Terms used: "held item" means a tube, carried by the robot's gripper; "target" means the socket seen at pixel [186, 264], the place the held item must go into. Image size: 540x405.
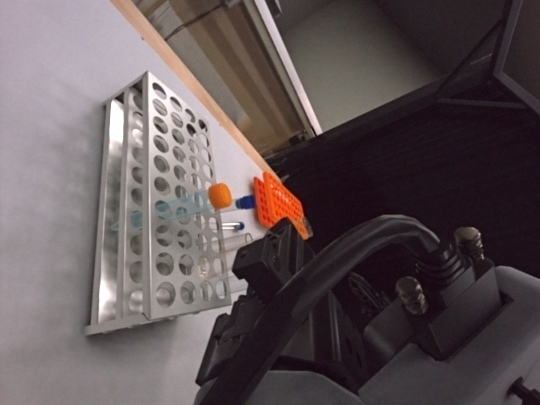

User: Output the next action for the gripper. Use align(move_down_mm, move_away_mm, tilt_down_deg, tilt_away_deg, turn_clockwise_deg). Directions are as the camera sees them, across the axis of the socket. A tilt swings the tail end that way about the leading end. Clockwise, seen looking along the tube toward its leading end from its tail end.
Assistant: align(-9.5, 6.1, 7, -3, 0)
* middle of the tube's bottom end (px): [199, 273]
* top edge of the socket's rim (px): [184, 254]
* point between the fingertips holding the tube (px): [292, 228]
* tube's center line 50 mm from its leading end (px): [250, 251]
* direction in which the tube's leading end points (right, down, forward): [-0.86, 0.42, 0.28]
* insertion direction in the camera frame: [-0.88, 0.31, 0.35]
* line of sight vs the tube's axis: 52°
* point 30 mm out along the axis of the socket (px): [213, 256]
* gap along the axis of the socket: 17.1 mm
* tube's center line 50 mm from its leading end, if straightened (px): [251, 259]
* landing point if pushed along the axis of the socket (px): [183, 277]
